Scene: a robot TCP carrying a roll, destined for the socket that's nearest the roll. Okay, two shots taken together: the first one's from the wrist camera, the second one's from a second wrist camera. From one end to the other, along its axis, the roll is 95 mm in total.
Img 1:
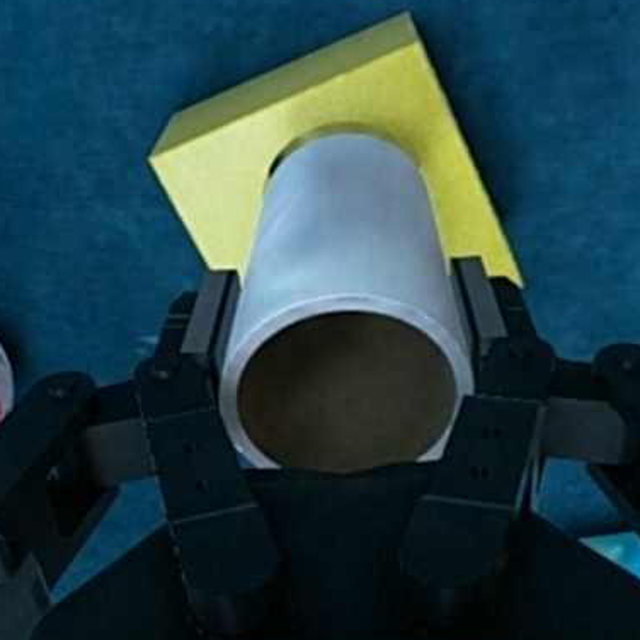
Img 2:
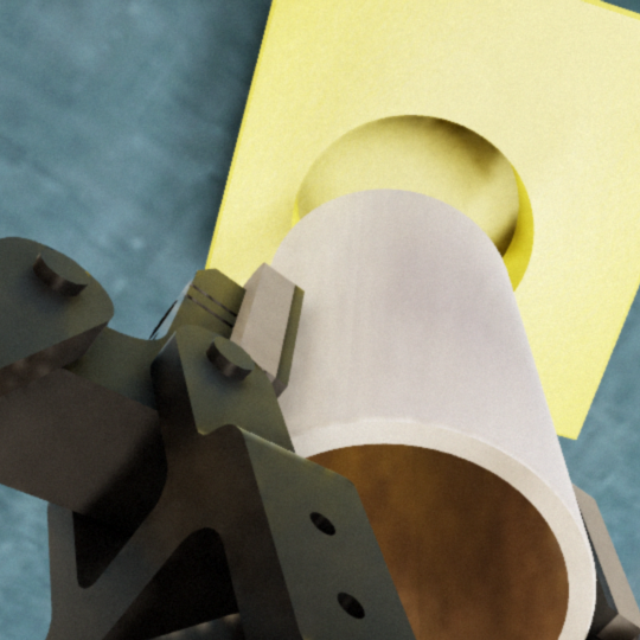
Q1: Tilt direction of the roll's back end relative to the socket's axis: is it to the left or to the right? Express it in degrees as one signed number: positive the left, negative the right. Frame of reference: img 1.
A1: 0

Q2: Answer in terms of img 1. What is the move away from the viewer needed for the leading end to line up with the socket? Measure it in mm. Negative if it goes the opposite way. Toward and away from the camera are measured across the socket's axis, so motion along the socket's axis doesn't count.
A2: +9

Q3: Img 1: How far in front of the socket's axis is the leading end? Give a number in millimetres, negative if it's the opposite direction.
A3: +9

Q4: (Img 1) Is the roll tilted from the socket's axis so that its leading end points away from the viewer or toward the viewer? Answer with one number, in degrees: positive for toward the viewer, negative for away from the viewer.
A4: -2
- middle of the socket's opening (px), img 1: (344, 196)
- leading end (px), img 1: (345, 210)
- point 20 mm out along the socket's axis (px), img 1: (344, 223)
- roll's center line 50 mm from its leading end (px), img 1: (345, 291)
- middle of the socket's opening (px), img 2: (413, 232)
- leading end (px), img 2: (389, 304)
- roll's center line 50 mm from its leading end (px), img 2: (389, 420)
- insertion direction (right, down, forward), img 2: [-0.03, -0.38, 0.92]
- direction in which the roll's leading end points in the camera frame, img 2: [0.00, -0.41, 0.91]
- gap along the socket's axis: 30 mm
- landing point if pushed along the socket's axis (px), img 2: (385, 260)
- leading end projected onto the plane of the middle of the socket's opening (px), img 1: (345, 171)

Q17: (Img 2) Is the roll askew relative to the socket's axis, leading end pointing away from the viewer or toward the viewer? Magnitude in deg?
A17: toward, 2°
